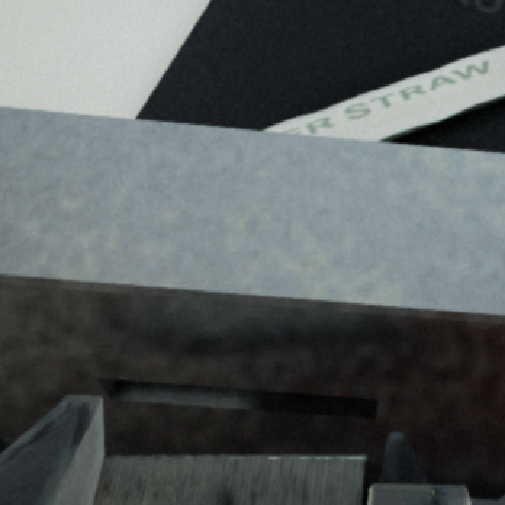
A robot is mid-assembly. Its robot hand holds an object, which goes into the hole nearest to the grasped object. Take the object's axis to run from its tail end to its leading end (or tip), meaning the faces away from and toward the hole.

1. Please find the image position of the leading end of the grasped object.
(234, 460)

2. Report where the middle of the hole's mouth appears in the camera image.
(242, 399)

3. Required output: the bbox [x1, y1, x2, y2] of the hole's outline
[96, 378, 379, 419]

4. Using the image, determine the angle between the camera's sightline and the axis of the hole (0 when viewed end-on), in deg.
77

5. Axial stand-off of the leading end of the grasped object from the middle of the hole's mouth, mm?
10.8 mm

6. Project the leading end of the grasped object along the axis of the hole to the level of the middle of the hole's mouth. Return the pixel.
(250, 354)

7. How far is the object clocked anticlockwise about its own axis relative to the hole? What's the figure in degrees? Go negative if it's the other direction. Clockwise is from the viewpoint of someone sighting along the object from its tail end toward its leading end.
+19

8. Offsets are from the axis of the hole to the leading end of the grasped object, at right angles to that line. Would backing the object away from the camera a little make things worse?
No

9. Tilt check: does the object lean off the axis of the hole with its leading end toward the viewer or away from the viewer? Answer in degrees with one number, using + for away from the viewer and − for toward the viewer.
+2
